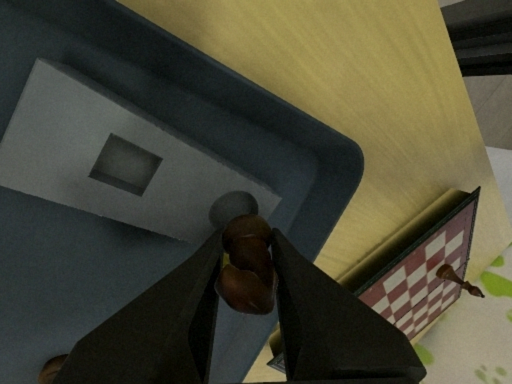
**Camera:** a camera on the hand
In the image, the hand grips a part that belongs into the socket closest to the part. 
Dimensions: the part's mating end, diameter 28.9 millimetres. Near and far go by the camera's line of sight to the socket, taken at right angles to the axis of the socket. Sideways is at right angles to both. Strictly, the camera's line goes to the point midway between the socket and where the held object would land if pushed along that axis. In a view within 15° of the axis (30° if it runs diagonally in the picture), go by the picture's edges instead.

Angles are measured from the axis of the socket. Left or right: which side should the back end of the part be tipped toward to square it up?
Right

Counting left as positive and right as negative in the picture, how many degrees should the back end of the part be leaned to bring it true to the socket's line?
-13°

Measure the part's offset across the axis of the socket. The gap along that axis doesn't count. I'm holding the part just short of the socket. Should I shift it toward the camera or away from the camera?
I should shift it toward the camera.

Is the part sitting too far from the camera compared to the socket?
Yes
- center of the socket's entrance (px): [234, 214]
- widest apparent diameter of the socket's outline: 52 px
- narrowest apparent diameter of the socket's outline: 42 px
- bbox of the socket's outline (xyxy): [208, 190, 258, 235]
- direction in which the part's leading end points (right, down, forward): [-0.16, -0.50, 0.85]
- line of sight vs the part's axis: 42°
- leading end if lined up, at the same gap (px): [239, 223]
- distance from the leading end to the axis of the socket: 8.4 mm
